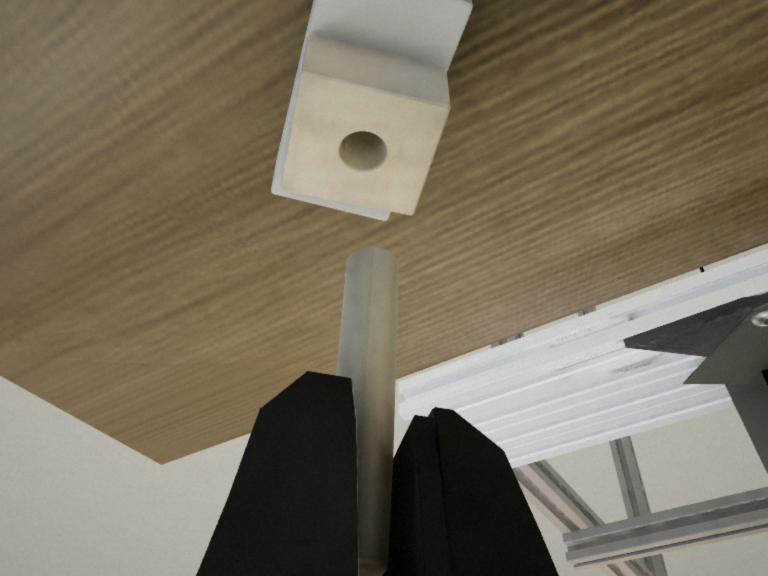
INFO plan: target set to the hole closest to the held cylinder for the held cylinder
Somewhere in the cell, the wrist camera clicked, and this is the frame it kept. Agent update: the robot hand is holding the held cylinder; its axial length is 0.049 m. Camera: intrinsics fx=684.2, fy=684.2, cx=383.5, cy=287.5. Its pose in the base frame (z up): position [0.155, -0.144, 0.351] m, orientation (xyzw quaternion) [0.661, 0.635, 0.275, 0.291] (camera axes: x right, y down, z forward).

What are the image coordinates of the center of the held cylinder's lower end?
[372, 263]
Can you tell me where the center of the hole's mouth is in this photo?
[363, 152]
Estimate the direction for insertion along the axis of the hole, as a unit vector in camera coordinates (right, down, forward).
[0.01, -0.73, 0.68]
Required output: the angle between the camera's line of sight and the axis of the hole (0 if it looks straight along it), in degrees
36
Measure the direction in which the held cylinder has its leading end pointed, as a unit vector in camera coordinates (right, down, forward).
[0.04, -0.79, 0.61]
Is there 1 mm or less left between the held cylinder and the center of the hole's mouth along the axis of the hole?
No
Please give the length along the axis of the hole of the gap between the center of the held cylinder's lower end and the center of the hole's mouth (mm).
35.5
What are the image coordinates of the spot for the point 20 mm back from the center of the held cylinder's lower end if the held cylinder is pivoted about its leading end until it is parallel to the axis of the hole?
[370, 360]
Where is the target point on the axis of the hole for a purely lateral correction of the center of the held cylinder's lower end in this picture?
[357, 277]
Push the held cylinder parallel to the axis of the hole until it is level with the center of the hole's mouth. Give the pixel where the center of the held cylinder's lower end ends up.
[376, 139]
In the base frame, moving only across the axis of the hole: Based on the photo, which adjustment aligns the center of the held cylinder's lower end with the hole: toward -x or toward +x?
+x
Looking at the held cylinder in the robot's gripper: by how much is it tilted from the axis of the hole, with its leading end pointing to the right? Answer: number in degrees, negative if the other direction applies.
1
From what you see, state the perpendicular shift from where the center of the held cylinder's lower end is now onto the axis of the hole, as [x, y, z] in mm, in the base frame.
[3.1, -2.8, 0.0]
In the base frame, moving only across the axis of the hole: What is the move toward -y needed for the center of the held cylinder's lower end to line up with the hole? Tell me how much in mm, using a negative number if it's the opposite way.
2.8
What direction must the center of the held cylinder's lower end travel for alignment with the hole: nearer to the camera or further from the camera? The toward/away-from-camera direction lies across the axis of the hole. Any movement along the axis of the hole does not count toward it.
Further
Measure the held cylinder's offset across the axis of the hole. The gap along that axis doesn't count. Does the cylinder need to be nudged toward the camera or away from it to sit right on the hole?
Away from it
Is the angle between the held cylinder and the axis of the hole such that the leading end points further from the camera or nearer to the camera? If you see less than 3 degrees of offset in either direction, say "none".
Nearer
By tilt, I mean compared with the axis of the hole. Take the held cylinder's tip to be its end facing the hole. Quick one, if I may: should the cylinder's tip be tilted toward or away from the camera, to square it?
Away
